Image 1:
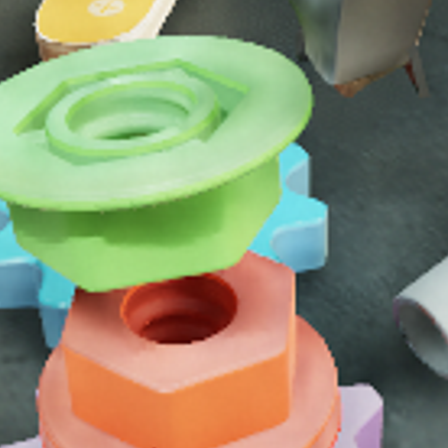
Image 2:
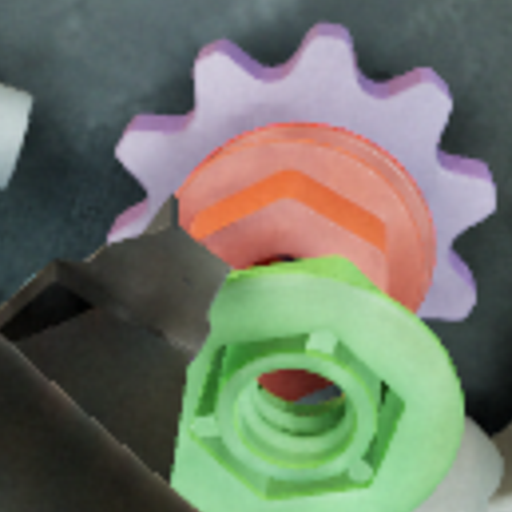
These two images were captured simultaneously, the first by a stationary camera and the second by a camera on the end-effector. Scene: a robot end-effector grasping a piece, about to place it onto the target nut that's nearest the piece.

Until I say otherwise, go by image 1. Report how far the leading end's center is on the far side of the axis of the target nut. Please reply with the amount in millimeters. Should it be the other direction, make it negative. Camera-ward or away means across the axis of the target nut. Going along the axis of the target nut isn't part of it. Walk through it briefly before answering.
Image 1: leading end at (149,221), target nut at (180,303)
Image 2: leading end at (305,356), target nut at (283,305)
Let g be the gap along the axis, d the offset away from image 1's camera, and s the offset to the right in image 1
s ≈ -2.4 mm
In image 1 it looks 8.5 mm out along the axis: 0.77 g + 0.63 d + 0.01 s = 8.5
In image 2 it looks 3.0 mm across the axis (right is positive): -0.7 d - 0.71 s = 3.0
Solving: g = 12.6 mm, d = -1.9 mm
So: -1.9
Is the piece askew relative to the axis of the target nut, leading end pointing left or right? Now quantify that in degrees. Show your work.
Leading end at (149,221)
10 mm back along its center line: (134,130)
If it were straight, that would be at (141,136)
The difference has a component of 6.2 px left
At about 10.38 px/mm, that's 6.2 / 10.38 = 0.6 mm
Its back end leans asin(0.6 / 10) = 3° that way, so its leading end points right
So: Right, 3°
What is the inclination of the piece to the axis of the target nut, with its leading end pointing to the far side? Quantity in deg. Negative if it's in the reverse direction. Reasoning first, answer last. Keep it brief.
If it were straight, the piece would be seen about 54° from end-on
It's seen about 61° from end-on
Its back end leans 61 - 54 = 7° to the far side, so its leading end points to the near side
So: -7
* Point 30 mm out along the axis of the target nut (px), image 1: (158,54)
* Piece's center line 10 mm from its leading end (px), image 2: (296,407)
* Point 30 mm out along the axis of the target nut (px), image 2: (270,425)
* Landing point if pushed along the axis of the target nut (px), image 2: (308,310)
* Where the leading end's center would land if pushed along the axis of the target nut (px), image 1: (159,316)
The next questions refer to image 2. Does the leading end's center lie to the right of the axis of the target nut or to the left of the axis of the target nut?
Right
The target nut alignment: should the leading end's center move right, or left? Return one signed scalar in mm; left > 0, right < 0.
+3.0
